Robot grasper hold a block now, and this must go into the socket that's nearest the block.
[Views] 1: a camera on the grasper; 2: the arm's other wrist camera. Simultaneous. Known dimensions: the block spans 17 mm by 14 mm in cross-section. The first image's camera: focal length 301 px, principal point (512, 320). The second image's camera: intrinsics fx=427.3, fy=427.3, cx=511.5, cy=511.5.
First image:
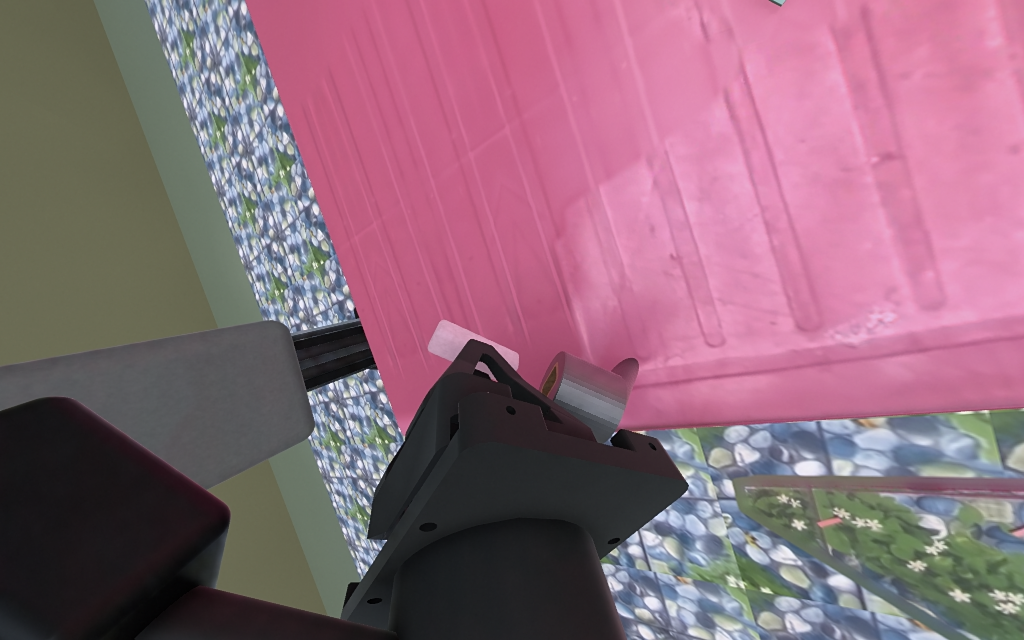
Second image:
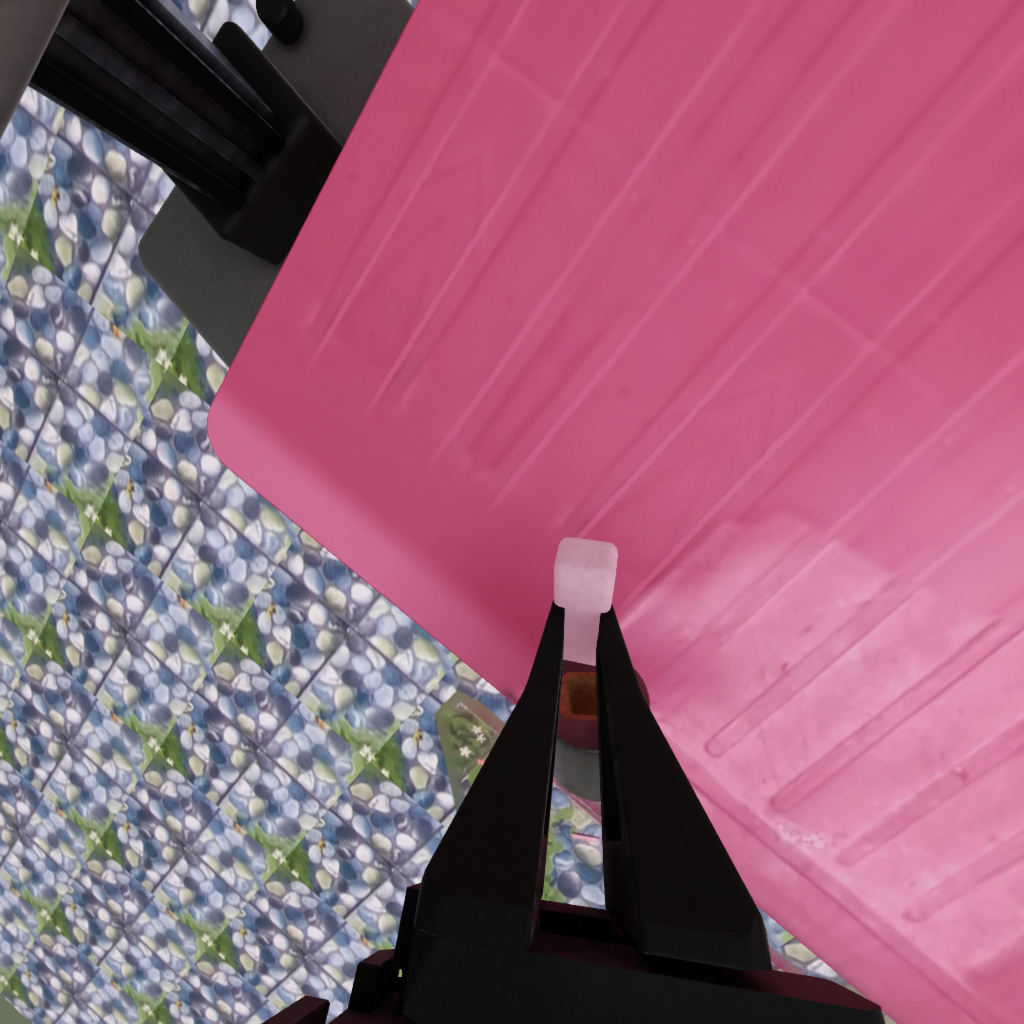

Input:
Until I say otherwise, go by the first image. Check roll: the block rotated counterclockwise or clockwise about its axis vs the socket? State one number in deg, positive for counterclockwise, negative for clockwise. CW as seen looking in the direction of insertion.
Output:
-7
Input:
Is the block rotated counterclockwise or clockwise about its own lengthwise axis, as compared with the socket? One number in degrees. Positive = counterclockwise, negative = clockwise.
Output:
-7
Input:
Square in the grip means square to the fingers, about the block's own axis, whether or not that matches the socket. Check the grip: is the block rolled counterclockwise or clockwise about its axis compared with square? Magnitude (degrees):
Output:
7° clockwise
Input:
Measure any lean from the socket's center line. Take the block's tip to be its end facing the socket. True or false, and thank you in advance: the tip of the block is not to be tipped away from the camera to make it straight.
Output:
True
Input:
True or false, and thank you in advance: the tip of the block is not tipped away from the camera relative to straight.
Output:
False
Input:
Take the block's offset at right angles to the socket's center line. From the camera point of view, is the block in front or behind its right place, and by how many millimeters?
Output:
Behind, 5.5 mm
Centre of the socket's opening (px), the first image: (548, 384)
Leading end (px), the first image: (513, 369)
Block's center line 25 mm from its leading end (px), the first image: (474, 352)
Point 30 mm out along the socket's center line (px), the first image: (500, 363)
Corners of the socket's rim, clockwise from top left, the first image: (556, 364), (556, 380), (541, 404), (542, 387)
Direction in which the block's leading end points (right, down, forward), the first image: [0.88, 0.43, 0.22]
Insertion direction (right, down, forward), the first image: [0.91, 0.40, 0.05]
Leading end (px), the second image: (579, 647)
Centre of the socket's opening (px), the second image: (591, 695)
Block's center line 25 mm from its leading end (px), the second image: (582, 606)
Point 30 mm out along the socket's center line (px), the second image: (587, 641)
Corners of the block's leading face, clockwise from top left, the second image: (560, 628), (604, 636), (600, 669), (553, 659)
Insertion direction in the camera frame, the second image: [0.15, 0.83, 0.54]
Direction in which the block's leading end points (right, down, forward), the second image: [0.06, 0.74, 0.67]
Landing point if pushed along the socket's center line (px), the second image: (582, 684)
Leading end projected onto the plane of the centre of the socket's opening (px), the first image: (546, 383)
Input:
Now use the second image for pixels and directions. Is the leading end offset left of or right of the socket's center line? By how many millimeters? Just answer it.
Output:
2.9 mm left
